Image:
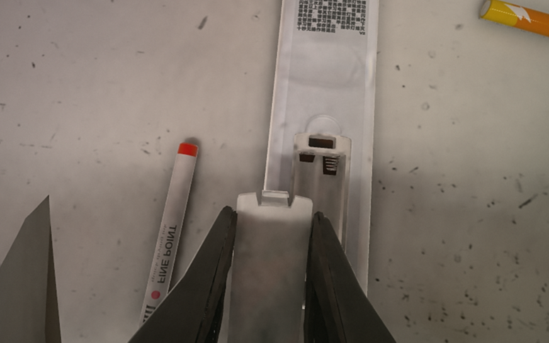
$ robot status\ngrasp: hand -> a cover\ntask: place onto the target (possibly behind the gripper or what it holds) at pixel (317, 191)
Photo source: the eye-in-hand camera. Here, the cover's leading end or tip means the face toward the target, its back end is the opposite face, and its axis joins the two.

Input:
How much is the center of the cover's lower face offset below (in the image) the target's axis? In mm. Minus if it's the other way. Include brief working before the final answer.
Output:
Leading end at (274, 192), target at (317, 191)
Gap along the axis ≈ 25.1 mm
Pushed straight on, it lands at (274, 192)
Its miss has a component of 0.4 px toward the bottom of the picture
Scale that way ≈ 2.34 px/mm
Offset = 0.4 / 2.34 = 0.2 mm
Answer: 0.2
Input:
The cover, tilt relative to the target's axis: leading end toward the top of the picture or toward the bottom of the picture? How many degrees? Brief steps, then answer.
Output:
Leading end at (274, 192)
10 mm back along its center line: (275, 201)
If it were straight, that would be at (274, 192)
The difference has a component of 8.8 px toward the bottom of the picture
At about 3.1 px/mm, that's 8.8 / 3.1 = 2.8 mm
Its back end leans asin(2.8 / 10) = 16° that way, so its leading end points toward the top of the picture
Answer: up, 16°
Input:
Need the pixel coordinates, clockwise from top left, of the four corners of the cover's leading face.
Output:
(262, 188), (286, 190), (286, 196), (261, 194)
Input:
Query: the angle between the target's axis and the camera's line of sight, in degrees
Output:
7°
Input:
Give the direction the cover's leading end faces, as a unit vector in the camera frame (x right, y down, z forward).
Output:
[-0.03, -0.14, 0.99]
